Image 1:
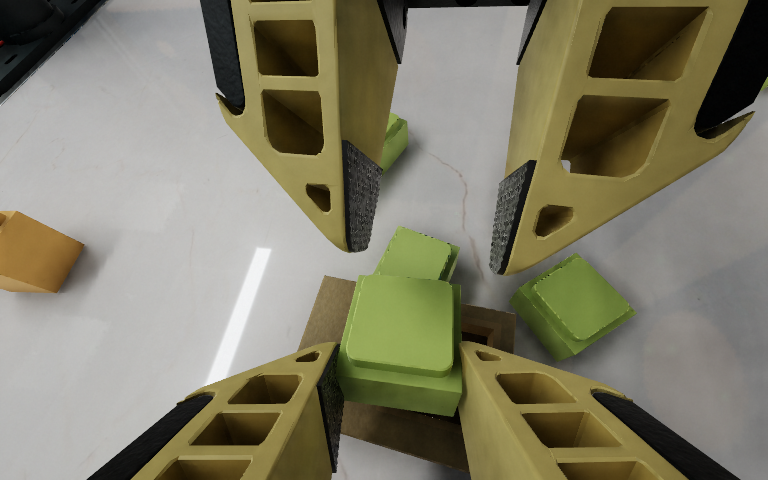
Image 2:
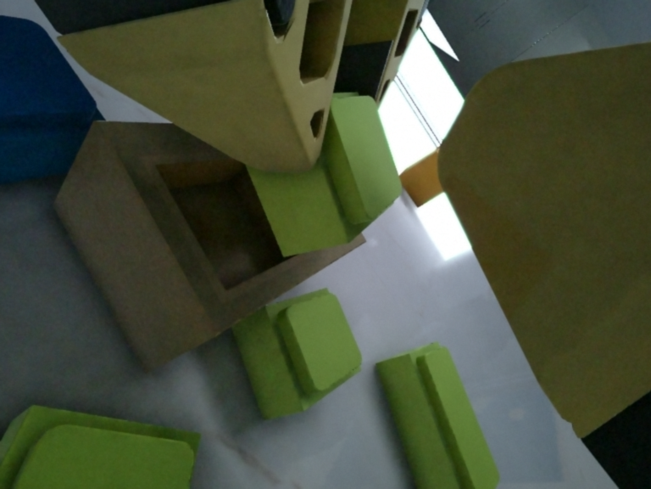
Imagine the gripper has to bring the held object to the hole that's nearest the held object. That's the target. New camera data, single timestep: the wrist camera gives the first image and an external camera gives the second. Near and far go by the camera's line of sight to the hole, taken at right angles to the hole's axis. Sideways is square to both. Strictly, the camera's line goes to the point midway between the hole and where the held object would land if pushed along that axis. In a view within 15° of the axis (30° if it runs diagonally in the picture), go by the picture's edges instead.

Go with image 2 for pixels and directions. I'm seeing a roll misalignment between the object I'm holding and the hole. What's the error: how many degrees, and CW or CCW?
7° CCW
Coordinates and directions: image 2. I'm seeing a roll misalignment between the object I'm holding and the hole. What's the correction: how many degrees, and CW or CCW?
7° CW
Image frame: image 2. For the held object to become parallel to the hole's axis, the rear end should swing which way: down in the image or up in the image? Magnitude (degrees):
Up, 15°
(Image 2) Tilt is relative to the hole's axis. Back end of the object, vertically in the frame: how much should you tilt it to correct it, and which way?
15°, up
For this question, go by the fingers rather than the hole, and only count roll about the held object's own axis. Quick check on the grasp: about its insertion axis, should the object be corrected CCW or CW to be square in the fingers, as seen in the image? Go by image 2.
CCW
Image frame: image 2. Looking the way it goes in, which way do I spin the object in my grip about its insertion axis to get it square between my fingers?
Counterclockwise
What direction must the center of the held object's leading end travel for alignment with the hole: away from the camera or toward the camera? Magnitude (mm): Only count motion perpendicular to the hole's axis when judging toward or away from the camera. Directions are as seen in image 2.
Toward, 12 mm
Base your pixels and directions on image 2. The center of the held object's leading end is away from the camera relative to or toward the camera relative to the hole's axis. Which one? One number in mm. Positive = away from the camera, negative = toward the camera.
12
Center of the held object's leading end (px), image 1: [402, 355]
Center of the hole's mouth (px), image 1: [441, 365]
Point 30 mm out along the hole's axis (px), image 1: [446, 349]
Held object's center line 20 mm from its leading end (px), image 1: [402, 323]
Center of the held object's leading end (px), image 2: [294, 181]
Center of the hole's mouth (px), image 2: [241, 213]
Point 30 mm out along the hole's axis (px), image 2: [321, 145]
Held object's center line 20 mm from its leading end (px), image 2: [357, 158]
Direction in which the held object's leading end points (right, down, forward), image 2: [-0.81, 0.17, 0.56]
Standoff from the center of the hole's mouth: 11 mm
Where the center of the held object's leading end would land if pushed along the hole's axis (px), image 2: [269, 201]
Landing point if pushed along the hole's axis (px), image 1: [404, 360]
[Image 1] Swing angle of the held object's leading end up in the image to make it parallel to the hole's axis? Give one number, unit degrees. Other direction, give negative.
16
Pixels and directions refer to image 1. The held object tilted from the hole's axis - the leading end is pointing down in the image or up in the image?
Down
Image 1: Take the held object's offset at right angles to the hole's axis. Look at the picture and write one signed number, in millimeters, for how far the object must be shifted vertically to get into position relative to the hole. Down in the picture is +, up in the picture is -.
+2 mm
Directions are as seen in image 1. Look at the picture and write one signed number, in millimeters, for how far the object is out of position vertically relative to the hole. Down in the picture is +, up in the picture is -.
-2 mm
